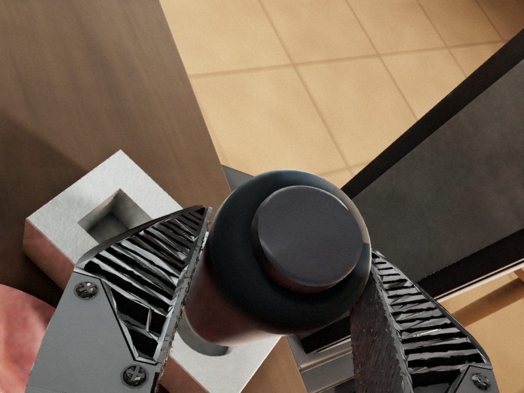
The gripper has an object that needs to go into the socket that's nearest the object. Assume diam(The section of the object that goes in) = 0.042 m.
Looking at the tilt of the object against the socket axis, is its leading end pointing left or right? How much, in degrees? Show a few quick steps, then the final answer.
Leading end at (221, 306)
50 mm back along its center line: (243, 288)
If it were straight, that would be at (261, 272)
The difference has a component of 17.3 px left
At about 2.26 px/mm, that's 17.3 / 2.26 = 7.7 mm
Its rear end leans asin(7.7 / 50) = 9° that way, so its leading end points right
Answer: Right, 9 deg
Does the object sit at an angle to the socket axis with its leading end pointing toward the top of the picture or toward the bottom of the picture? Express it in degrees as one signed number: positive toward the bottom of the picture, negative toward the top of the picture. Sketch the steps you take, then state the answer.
Leading end at (221, 306)
50 mm back along its center line: (243, 288)
If it were straight, that would be at (261, 272)
The difference has a component of 16.9 px toward the bottom of the picture
At about 2.3 px/mm, that's 16.9 / 2.3 = 7.3 mm
Its rear end leans asin(7.3 / 50) = 8° that way, so its leading end points toward the top of the picture
Answer: -8
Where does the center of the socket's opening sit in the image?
(213, 313)
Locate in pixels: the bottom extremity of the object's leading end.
(218, 345)
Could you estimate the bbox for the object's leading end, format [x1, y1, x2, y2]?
[183, 269, 257, 345]
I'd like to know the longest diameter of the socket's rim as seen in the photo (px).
84 px
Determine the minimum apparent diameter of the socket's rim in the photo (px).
77 px
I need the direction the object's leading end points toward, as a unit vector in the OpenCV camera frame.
[-0.25, 0.34, 0.91]
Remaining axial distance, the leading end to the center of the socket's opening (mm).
12.7 mm
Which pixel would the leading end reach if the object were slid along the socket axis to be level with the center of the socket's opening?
(213, 313)
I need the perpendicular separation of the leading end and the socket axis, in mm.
0.3 mm
